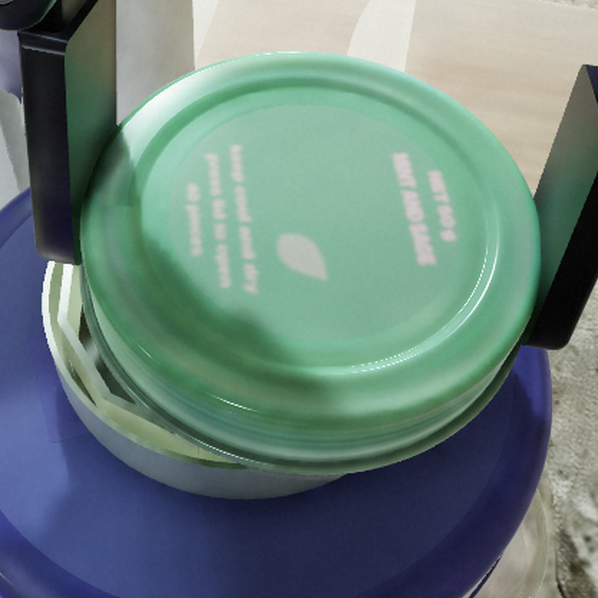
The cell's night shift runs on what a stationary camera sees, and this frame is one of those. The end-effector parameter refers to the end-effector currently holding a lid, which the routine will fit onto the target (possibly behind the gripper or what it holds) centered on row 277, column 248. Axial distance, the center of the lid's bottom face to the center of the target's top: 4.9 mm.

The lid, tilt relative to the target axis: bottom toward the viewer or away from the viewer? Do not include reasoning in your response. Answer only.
away

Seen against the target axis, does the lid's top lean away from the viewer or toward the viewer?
toward

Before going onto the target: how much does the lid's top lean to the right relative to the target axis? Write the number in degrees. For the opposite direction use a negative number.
1

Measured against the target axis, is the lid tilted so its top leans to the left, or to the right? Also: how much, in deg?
1 degree right

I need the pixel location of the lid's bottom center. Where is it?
(307, 262)

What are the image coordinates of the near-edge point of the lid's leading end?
(293, 476)

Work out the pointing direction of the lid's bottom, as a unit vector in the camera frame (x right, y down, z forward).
[-0.08, 0.53, 0.85]

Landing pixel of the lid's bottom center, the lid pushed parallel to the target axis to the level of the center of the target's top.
(305, 280)
